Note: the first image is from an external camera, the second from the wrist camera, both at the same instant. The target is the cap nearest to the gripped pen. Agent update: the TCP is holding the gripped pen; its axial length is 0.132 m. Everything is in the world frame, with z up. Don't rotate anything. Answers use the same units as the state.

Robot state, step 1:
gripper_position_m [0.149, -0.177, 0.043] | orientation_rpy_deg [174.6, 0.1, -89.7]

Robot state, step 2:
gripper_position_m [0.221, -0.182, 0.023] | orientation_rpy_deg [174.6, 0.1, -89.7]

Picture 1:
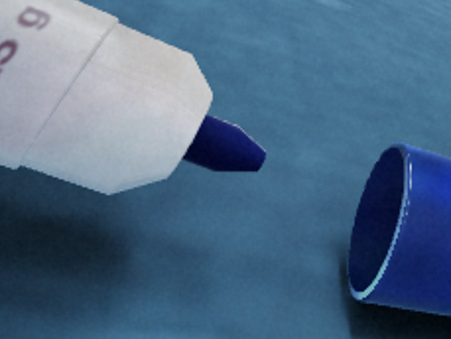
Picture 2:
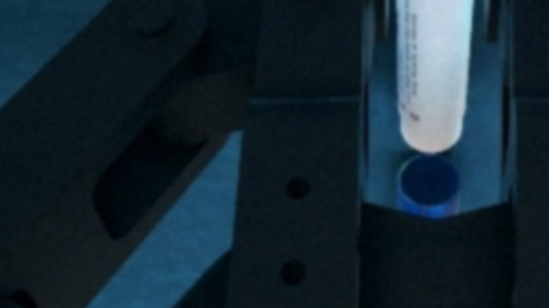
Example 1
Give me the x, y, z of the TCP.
[0.221, -0.182, 0.023]
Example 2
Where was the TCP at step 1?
[0.149, -0.177, 0.043]
